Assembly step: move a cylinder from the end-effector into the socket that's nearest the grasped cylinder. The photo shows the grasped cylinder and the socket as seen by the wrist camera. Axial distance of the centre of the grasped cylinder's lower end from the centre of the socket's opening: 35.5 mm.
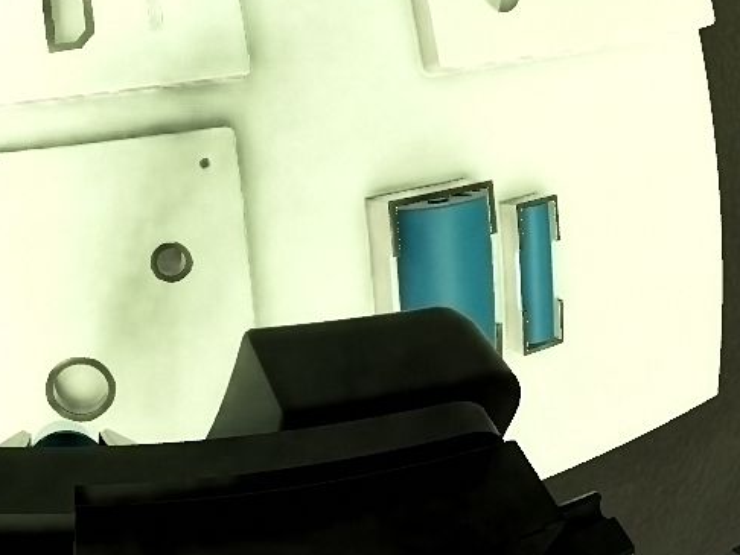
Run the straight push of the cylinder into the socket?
No. Tilt the cylinder's rear end 18° further from the camera, pivoting on its leading end. Move the cylinder 3.6 mm to the right and 5.6 mm nearer to the camera. Then guide it straight in.
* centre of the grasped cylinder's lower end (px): [63, 448]
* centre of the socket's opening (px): [80, 390]
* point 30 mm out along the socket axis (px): [79, 423]
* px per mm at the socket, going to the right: 3.2
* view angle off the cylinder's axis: 5°
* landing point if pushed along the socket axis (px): [67, 405]
